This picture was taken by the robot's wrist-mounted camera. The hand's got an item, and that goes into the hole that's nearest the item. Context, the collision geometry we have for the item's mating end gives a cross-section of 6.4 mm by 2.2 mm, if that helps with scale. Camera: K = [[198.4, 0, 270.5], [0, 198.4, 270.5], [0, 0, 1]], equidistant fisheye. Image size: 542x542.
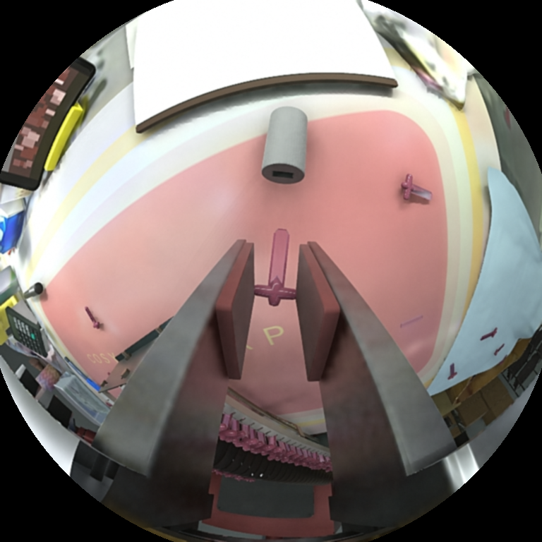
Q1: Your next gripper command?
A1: Shift the item 0.0022 m left and 0.0044 m to the far side. Then slide it straight in.
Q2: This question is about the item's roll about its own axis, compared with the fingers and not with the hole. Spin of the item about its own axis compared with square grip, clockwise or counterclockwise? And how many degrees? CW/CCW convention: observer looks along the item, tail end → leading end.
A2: Hard to tell from this view: somewhere between 4° clockwise and 26° counterclockwise. A closer look or another angle would help.
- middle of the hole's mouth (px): [282, 174]
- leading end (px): [282, 229]
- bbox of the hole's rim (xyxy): [272, 170, 293, 178]
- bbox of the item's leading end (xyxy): [275, 228, 289, 230]
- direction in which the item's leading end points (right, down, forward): [0.11, -0.99, 0.01]
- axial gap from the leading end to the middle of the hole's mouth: 0.0278 m
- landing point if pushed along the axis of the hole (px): [288, 170]
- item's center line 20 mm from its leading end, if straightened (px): [276, 278]
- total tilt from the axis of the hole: 1°
